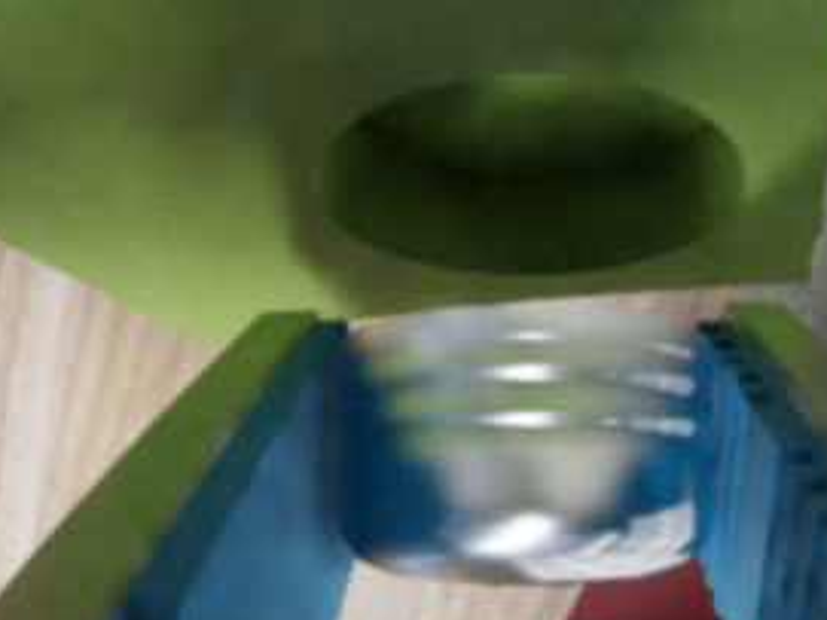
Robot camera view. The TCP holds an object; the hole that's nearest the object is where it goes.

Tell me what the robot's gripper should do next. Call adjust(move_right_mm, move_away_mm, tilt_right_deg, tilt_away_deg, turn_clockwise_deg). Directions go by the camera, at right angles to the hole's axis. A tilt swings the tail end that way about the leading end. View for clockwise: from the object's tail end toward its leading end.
adjust(0.6, -5.6, 1, -6, 0)
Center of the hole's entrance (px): (530, 195)
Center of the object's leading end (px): (525, 348)
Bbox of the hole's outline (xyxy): [315, 73, 745, 275]
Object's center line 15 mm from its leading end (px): (526, 514)
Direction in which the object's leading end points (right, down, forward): [0.00, -1.00, 0.01]
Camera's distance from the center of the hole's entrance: 7.9 cm
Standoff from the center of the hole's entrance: 13 mm
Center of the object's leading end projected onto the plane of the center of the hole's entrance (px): (524, 222)
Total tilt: 6°
